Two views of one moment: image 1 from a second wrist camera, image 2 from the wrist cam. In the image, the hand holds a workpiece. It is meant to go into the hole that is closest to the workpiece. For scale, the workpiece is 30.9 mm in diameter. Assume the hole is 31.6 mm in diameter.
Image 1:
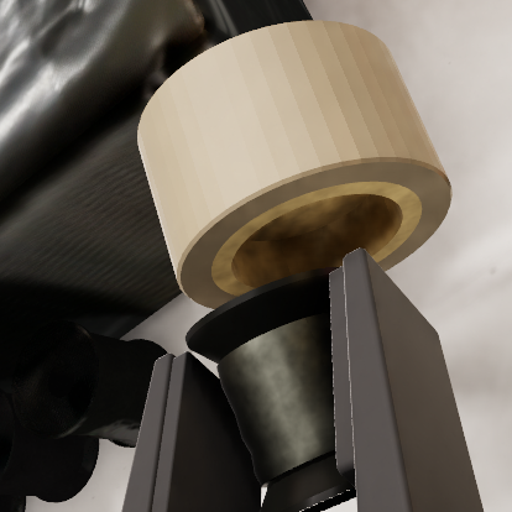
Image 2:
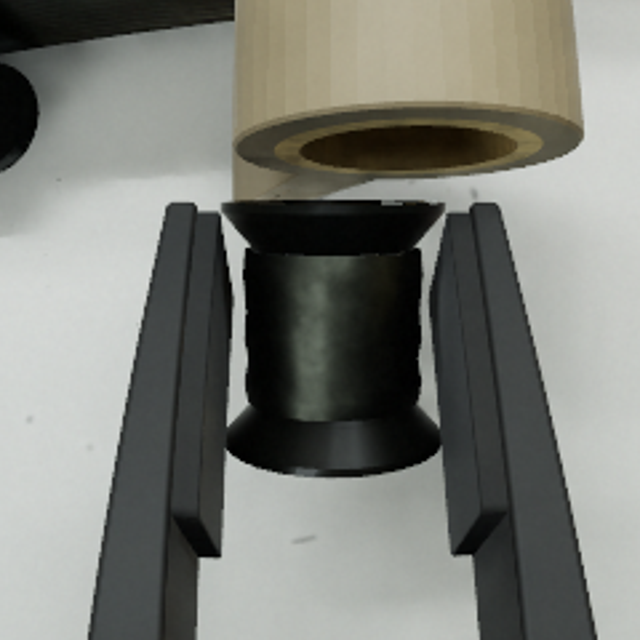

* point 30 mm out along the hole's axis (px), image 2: [413, 360]
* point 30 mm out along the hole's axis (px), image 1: [376, 401]
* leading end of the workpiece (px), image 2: [332, 201]
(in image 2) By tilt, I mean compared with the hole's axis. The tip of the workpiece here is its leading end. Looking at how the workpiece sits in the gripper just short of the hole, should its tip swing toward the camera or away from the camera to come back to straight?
Its tip should swing 9° away from the camera.
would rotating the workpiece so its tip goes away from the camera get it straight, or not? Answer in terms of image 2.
yes
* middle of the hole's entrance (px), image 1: [318, 244]
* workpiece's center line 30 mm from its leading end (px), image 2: [333, 413]
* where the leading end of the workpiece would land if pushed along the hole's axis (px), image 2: [332, 146]
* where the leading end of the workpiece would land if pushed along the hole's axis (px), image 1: [256, 269]
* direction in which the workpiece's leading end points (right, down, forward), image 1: [-0.37, -0.87, 0.31]
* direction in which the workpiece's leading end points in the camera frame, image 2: [0.00, -1.00, -0.03]
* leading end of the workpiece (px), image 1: [269, 308]
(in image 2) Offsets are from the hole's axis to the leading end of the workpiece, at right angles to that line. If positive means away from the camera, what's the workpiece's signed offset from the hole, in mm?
-4.4 mm
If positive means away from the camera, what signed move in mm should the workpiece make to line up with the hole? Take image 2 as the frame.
+4.4 mm
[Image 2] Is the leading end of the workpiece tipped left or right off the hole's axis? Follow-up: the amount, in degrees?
right, 1°
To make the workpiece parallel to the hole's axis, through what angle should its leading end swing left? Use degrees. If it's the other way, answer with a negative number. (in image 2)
+1
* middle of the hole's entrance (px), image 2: [408, 151]
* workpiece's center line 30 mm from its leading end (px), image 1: [336, 473]
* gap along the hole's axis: 7.8 mm
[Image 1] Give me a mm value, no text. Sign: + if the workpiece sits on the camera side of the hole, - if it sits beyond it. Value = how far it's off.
-1.3
